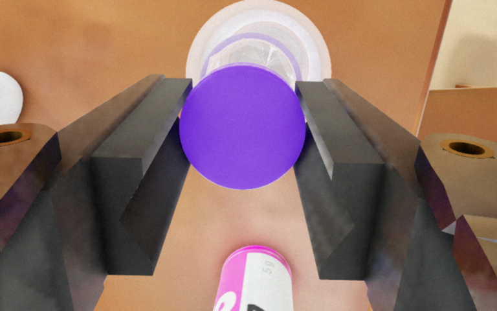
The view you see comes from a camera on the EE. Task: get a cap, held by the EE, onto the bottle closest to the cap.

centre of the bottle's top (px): (248, 89)
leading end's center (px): (243, 122)
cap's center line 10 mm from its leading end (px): (242, 129)
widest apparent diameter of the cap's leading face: 118 px
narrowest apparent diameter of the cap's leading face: 116 px
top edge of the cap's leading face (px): (242, 62)
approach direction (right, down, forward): [0.06, -0.25, 0.97]
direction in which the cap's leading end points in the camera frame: [0.00, -0.26, 0.97]
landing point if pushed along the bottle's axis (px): (244, 120)

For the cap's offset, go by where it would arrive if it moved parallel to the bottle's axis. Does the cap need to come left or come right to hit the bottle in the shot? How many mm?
Right, 1 mm

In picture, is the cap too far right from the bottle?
No

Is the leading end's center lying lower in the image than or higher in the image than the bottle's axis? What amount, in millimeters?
lower, 9 mm

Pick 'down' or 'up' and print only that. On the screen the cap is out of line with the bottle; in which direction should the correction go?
up

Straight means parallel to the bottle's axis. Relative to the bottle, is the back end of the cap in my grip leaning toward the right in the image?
Yes
